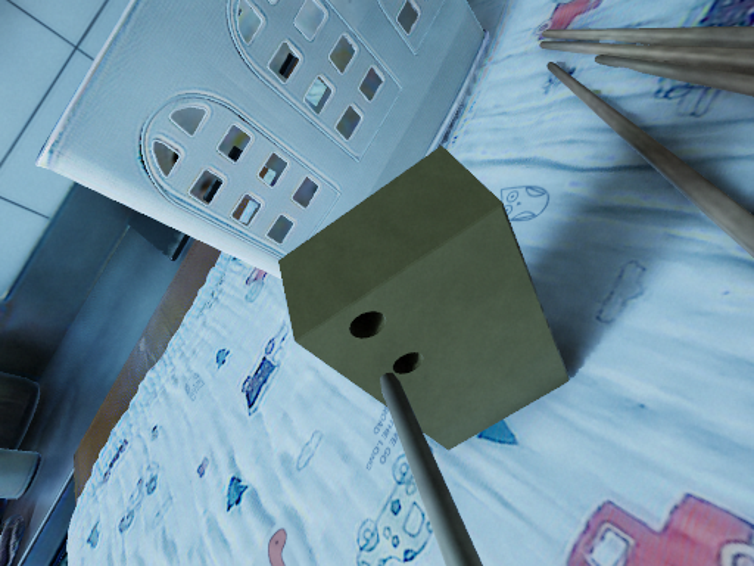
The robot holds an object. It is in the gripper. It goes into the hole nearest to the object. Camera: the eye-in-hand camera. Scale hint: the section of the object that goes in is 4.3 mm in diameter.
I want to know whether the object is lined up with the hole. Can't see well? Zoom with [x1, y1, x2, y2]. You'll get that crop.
[290, 280, 540, 530]
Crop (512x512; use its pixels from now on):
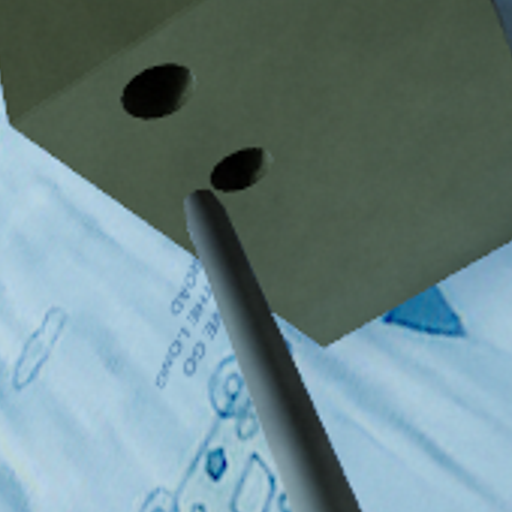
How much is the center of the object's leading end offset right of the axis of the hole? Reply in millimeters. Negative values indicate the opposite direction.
-0.2
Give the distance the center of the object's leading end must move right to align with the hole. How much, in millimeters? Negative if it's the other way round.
0.2
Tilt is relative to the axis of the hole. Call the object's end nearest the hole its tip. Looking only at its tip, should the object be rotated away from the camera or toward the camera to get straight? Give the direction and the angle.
Away from the camera, 3.9°
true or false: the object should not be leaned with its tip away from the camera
false
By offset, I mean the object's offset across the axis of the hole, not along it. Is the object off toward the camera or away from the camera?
away from the camera
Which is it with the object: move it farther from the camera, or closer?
Move it closer to the camera, 0.8 mm.
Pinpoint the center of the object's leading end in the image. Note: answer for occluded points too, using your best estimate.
(198, 197)
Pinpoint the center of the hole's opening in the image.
(159, 92)
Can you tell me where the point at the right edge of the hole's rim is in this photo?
(195, 77)
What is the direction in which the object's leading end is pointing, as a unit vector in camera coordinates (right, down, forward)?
[-0.32, -0.68, 0.66]
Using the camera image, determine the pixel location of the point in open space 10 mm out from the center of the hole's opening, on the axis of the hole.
(190, 172)
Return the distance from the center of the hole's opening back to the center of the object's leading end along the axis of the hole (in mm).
12.2 mm
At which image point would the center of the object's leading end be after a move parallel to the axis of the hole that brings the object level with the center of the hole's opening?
(159, 98)
